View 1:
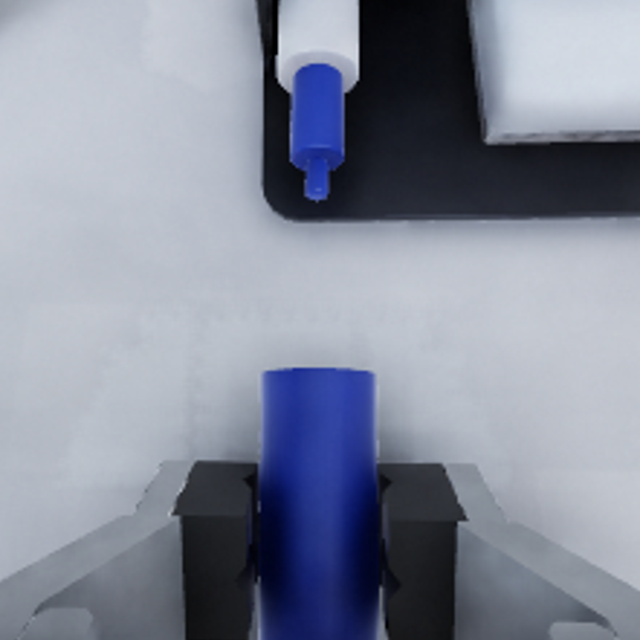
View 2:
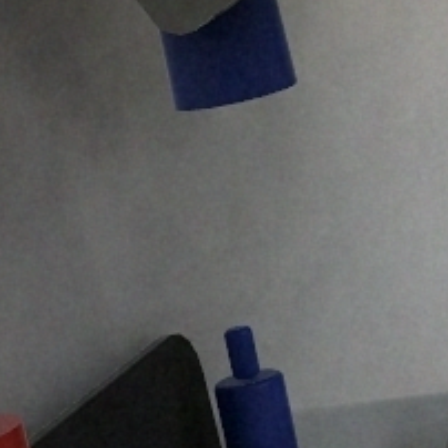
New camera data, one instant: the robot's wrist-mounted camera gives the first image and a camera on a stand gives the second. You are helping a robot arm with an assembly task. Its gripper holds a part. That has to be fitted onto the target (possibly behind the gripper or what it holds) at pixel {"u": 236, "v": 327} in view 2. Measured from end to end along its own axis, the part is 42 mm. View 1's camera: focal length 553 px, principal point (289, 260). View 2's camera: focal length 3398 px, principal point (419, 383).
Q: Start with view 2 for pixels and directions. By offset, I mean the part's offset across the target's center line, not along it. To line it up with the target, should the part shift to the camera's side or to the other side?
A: the other side
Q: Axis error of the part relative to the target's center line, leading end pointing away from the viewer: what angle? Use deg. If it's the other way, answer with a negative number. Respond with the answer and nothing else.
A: 0
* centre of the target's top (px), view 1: (316, 197)
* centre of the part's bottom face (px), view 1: (317, 375)
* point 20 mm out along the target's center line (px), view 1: (317, 295)
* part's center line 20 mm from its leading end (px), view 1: (318, 508)
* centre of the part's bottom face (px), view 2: (236, 94)
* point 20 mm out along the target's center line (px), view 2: (207, 202)
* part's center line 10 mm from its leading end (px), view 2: (221, 30)
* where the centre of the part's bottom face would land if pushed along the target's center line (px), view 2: (288, 319)
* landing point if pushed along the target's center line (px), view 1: (316, 177)
